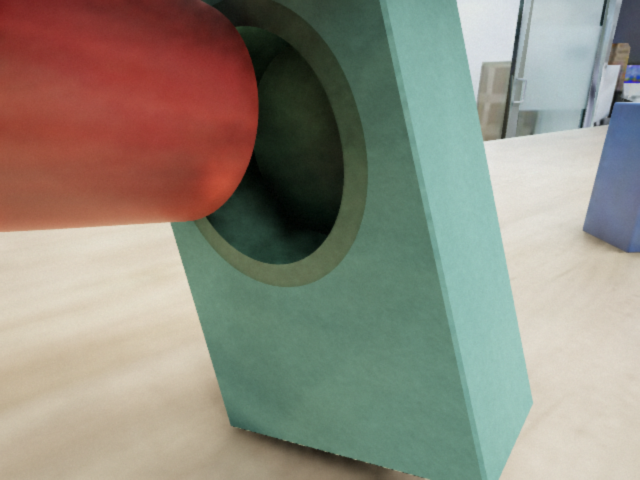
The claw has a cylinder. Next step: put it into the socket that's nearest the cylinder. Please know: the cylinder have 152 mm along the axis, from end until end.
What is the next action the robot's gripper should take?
Swing the cylinder's tail end 12 degrees down in the image and 7 degrees farther from the camera, pivoting on its leading end. Move the cylinder 8 mm down in the image and 8 mm closer to the camera. Then slide it straight in.
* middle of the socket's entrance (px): (250, 153)
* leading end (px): (179, 114)
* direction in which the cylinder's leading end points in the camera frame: [0.52, -0.07, 0.85]
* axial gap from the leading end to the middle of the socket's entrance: 9 mm
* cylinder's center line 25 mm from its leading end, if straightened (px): (27, 123)
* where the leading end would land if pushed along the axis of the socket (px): (216, 112)
